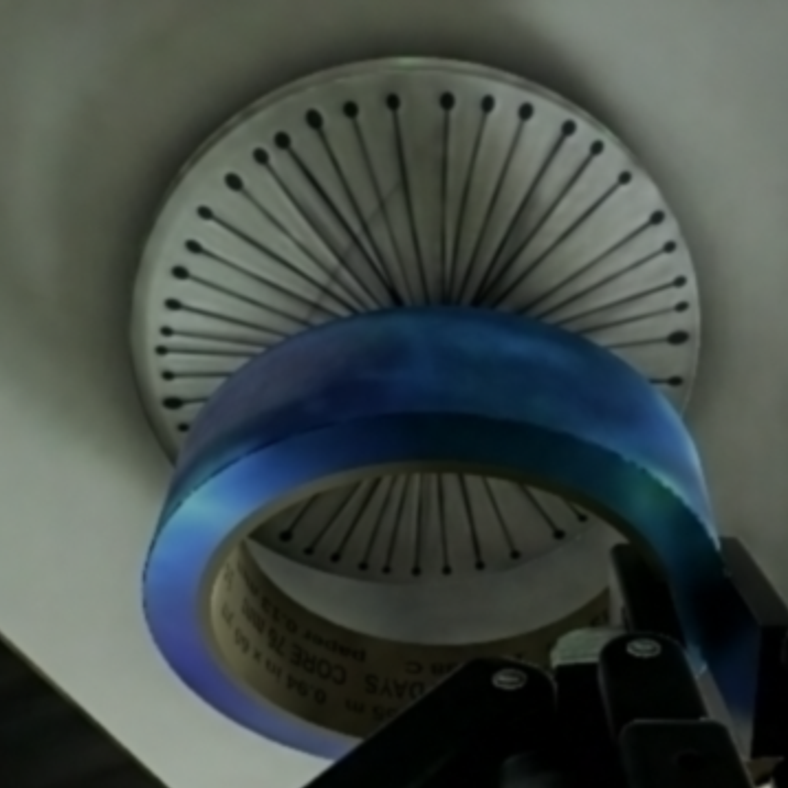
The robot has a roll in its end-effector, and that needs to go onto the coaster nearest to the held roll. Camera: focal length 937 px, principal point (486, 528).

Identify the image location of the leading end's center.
(441, 525)
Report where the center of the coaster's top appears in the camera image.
(422, 374)
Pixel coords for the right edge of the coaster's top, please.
(702, 354)
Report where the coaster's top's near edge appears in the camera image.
(396, 63)
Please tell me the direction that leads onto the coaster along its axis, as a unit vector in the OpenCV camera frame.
[-0.09, -0.61, 0.79]
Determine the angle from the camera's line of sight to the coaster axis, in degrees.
28
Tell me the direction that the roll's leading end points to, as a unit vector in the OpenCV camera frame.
[-0.01, -0.73, 0.68]
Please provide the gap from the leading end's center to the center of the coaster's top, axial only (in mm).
13.8
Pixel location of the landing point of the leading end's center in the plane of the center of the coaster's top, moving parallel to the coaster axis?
(437, 483)
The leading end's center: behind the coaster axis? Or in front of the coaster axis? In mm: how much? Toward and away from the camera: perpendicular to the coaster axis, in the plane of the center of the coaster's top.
24.4 mm behind
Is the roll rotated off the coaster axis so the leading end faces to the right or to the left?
right
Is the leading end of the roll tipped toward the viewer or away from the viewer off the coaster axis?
toward
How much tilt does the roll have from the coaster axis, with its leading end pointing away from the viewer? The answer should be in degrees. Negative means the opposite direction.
-10
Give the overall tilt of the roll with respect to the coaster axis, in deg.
11
